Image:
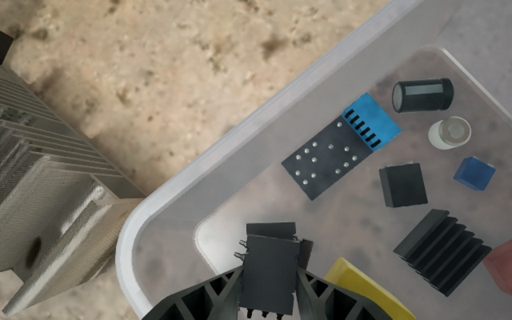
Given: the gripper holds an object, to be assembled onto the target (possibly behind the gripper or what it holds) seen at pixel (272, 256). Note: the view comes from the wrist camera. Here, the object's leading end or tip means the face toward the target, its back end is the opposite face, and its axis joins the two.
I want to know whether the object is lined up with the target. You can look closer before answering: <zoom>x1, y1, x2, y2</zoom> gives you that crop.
<zoom>160, 130, 350, 320</zoom>
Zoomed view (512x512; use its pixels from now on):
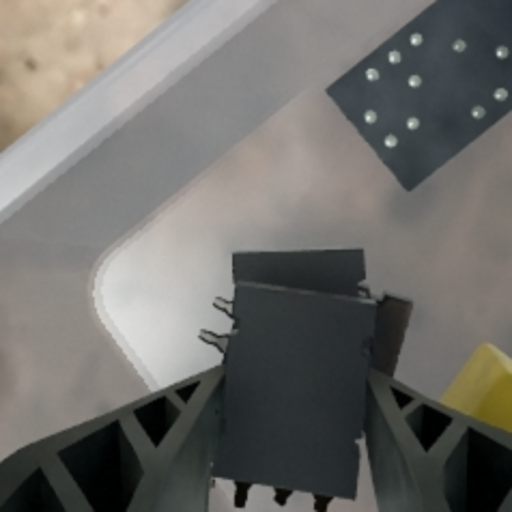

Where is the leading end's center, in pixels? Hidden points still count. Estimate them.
[295, 381]

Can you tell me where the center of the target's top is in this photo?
[301, 340]

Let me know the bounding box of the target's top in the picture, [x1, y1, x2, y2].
[231, 247, 375, 432]

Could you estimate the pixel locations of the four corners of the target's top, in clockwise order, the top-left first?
[231, 252], [364, 247], [375, 431], [238, 432]

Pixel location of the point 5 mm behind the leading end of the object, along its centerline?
[293, 390]

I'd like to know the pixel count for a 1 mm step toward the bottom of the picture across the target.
7.1

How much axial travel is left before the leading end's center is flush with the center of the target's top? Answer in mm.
Unclear when looking along the axis: probably 0 to 11 mm. A side view would settle it.

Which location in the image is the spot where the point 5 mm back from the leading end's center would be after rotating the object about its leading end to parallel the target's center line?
[292, 391]

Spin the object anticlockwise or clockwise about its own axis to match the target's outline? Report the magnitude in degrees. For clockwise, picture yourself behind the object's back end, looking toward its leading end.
Anticlockwise, 10°

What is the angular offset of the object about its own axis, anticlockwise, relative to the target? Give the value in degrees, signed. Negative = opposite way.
-10

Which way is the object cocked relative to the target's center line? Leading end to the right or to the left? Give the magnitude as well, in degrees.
Left, 2°

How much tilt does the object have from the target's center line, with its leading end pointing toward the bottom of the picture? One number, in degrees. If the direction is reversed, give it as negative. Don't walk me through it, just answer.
1

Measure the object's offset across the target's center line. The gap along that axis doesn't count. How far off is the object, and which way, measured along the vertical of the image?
5.1 mm toward the bottom

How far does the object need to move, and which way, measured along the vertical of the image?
5.1 mm toward the top

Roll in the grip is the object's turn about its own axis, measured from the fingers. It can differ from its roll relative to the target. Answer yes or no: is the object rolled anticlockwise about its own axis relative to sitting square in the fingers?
No
